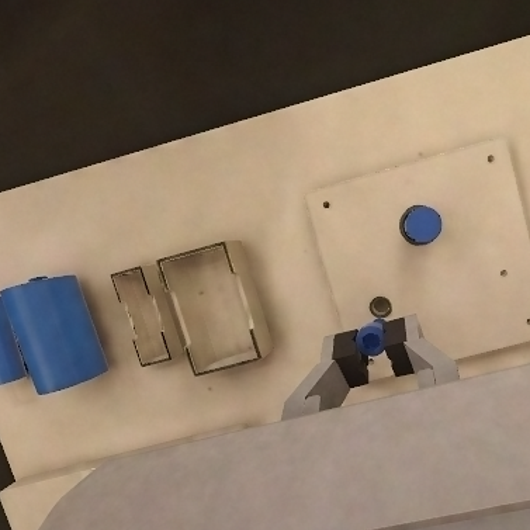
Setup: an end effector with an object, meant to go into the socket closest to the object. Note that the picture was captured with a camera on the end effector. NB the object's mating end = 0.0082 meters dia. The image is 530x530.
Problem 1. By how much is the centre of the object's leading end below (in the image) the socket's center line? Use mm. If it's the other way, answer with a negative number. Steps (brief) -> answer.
Leading end at (379, 326), socket at (380, 307)
Gap along the axis ≈ 31.6 mm
Pushed straight in, it lands at (382, 312)
Its miss has a component of 5.5 px toward the bottom of the picture
Scale that way ≈ 1.79 px/mm
Offset = 5.5 / 1.79 = 3.1 mm
Answer: 3.1
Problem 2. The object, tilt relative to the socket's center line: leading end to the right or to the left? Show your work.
Leading end at (379, 326)
20 mm back along its center line: (373, 336)
If it were straight, that would be at (377, 337)
The difference has a component of 3.6 px to the left
At about 2.36 px/mm, that's 3.6 / 2.36 = 1.5 mm
Its rear end leans asin(1.5 / 20) = 4° that way, so its leading end points to the right
Answer: right
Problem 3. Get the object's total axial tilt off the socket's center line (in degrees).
5°
